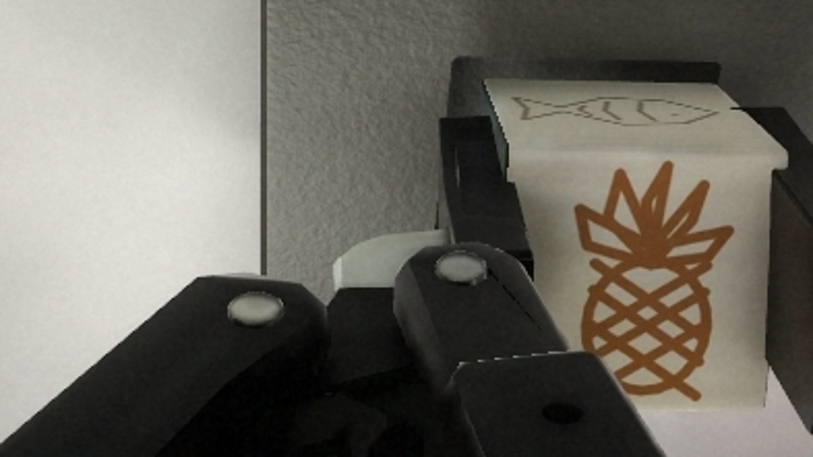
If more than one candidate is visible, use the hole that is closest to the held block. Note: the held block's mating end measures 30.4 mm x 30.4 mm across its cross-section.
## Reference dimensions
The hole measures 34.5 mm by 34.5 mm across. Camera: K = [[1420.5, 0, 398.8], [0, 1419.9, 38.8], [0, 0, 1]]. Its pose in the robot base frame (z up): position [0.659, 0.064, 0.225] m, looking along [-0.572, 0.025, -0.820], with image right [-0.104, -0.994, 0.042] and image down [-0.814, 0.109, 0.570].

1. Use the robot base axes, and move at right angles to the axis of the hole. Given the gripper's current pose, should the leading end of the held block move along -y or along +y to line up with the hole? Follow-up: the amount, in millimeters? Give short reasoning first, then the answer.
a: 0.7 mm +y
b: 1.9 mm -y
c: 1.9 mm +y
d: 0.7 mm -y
Move right ≈ -1.9 mm, along [0.14, -0.99, 0.00]
Move farther from the camera ≈ 0.0 mm, along [-0.99, -0.14, 0.00]
y: -1.9 × -0.99 + 0.0 × -0.14 = 1.9 mm
Answer: c
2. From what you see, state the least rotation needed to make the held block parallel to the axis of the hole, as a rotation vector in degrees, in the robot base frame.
[-2, -23, 0]
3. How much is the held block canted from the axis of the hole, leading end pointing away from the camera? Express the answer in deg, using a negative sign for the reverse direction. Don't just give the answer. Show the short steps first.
Leading end at (592, 194)
30 mm back along its center line: (639, 278)
If it were straight, that would be at (633, 371)
The difference has a component of 72.7 px closer to the camera
At about 6.31 px/mm, that's 72.7 / 6.31 = 11.5 mm
Its back end leans asin(11.5 / 30) = 23° that way, so its leading end points farther from the camera
Answer: 23
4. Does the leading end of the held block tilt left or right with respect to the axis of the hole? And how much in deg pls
left, 5°
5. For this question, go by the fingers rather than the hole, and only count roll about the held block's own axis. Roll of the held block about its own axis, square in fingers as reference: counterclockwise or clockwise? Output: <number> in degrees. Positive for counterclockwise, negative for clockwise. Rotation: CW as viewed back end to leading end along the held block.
-2
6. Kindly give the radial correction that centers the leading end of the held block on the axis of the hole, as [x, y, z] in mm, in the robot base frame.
[-0.3, 1.9, 0.0]
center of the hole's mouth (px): (570, 164)
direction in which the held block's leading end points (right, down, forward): [-0.04, -0.20, 0.98]
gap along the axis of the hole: 6.5 mm
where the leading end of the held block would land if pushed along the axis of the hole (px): (584, 161)
